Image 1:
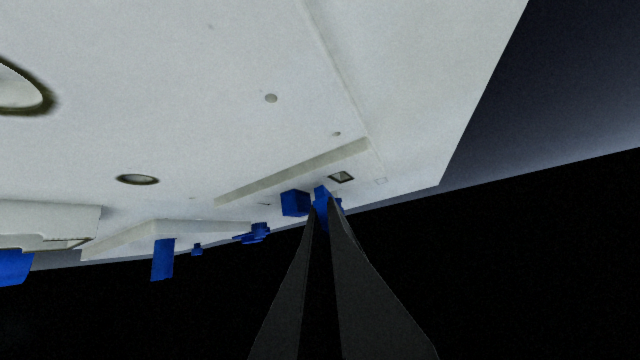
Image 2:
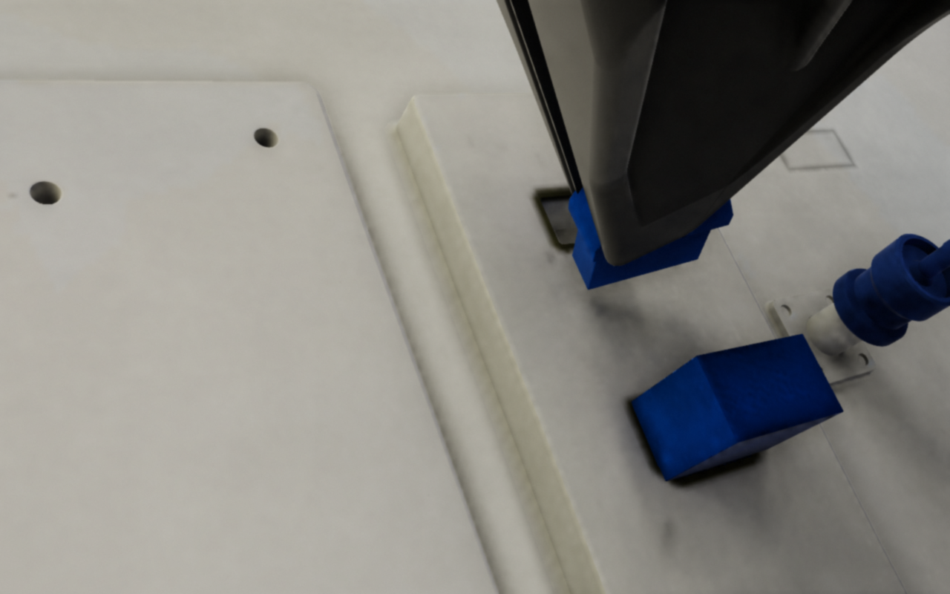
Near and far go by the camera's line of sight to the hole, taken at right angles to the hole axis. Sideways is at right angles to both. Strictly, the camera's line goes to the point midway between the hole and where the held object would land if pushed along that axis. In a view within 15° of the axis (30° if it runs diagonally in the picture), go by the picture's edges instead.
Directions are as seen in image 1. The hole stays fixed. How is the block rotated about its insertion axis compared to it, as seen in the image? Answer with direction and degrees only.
clockwise 3 degrees
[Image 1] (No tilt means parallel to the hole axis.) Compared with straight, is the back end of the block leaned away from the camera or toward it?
Toward the camera
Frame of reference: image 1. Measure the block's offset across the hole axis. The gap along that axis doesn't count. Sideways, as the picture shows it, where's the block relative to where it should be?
Too far left
